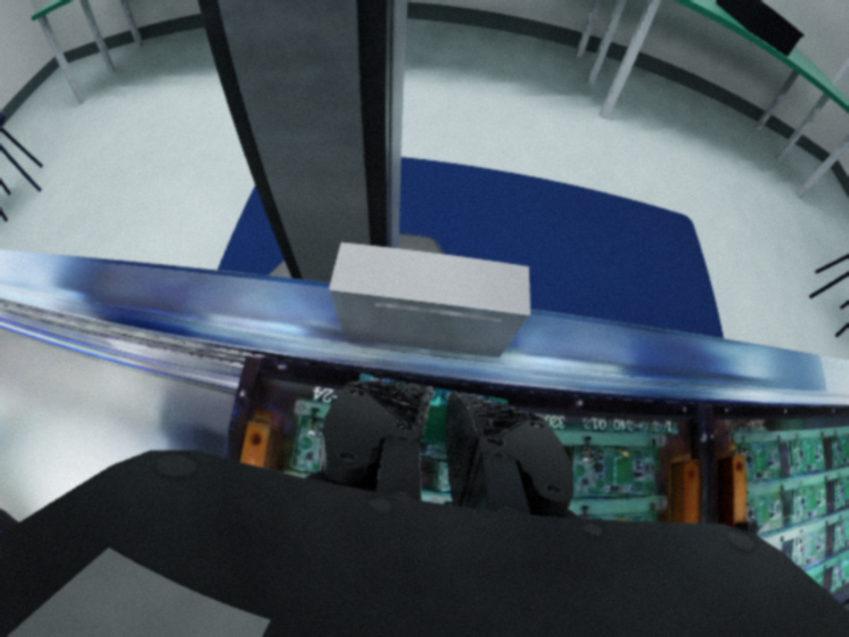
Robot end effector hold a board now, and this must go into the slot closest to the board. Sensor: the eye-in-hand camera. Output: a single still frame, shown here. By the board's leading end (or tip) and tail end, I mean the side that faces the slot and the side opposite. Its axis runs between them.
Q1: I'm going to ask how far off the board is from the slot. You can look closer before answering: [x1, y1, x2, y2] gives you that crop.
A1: [320, 160, 610, 450]
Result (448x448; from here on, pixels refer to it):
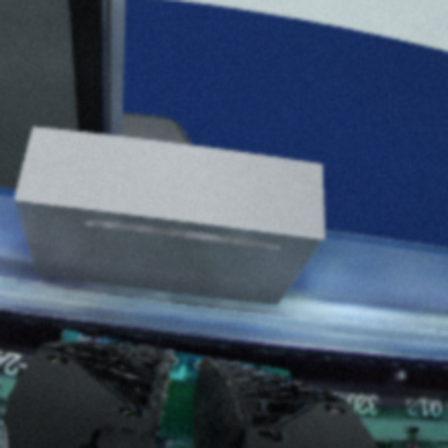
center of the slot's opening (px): (183, 233)
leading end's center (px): (177, 351)
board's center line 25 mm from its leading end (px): (162, 437)
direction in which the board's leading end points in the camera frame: [0.17, -0.88, 0.45]
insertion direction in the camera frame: [0.11, -0.89, 0.44]
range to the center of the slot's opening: 20.4 cm
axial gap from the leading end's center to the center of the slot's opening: 45 mm
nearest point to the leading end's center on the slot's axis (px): (170, 363)
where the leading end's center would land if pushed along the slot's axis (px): (190, 213)
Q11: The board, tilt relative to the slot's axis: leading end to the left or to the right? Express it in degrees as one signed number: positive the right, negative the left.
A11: 4
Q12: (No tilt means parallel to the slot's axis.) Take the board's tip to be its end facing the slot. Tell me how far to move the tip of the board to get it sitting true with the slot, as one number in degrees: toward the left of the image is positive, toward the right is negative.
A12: 4°
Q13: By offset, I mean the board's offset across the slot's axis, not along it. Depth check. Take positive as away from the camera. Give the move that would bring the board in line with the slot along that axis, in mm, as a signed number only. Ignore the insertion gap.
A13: +15
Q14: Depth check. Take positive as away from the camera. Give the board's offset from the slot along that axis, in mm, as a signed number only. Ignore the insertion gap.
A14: -15
